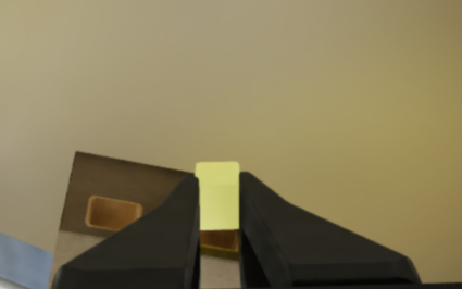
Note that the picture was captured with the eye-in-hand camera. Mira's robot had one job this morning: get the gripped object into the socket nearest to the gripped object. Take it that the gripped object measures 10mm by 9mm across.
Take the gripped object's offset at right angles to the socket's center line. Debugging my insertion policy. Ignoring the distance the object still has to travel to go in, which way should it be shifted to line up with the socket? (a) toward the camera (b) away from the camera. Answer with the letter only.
b
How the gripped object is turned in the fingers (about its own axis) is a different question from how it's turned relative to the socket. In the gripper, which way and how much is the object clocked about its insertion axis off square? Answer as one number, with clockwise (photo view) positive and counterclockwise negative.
4°
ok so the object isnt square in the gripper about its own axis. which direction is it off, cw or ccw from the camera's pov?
cw
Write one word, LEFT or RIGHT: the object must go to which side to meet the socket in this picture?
RIGHT
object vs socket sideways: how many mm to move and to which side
0.9 mm, right
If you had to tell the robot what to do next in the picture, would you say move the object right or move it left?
I'd say move it right.
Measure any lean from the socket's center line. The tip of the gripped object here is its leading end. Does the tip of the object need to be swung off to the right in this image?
No.
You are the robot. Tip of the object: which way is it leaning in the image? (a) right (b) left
a
